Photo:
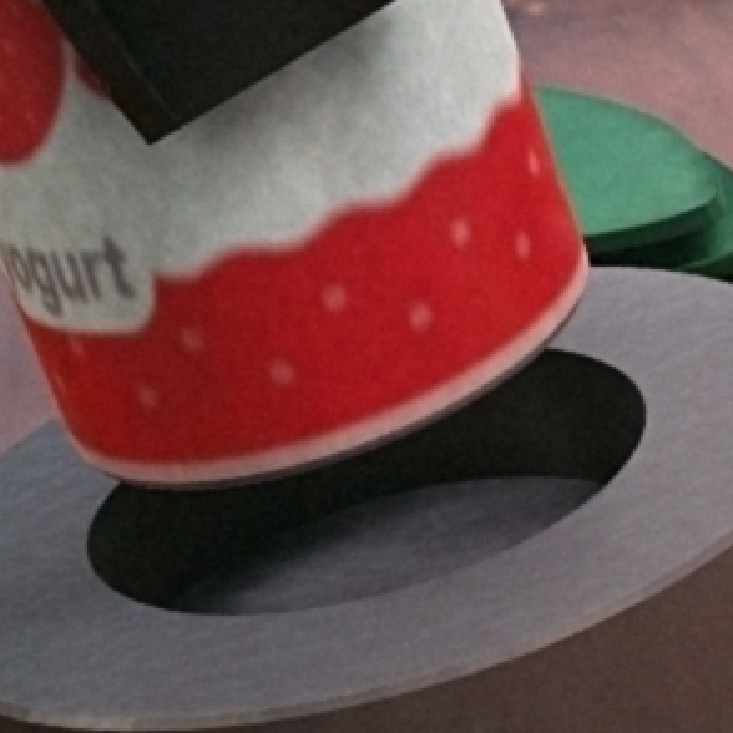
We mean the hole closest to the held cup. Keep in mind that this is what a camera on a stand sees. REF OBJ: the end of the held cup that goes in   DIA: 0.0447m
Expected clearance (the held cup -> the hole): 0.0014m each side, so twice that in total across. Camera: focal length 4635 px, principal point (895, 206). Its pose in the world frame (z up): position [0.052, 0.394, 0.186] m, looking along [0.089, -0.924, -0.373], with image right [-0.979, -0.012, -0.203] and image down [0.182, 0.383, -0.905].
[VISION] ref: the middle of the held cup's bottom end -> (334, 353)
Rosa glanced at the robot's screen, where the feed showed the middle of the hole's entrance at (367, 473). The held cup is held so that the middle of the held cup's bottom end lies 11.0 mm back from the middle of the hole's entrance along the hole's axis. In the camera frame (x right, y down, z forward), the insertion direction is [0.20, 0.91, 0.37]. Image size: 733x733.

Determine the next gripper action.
Tilt the held cup's top 4.8° right, pivoting on its leading end. Then slide it straight in.
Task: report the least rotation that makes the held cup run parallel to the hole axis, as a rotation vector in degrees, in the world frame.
[1, -5, 0]
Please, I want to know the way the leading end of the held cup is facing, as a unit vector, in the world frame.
[-0.08, -0.02, -1.00]
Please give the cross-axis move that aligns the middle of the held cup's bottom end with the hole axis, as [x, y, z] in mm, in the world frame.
[0.0, 0.4, 0.0]
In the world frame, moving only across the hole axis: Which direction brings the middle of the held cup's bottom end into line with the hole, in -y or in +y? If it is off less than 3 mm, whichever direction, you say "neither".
neither
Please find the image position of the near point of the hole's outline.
(399, 590)
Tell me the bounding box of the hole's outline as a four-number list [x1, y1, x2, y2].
[88, 345, 646, 614]
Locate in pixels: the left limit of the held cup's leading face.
(76, 447)
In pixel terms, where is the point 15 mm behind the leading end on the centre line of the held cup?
(273, 193)
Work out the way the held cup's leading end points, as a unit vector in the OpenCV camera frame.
[0.28, 0.88, 0.38]
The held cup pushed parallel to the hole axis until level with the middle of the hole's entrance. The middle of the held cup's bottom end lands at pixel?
(367, 471)
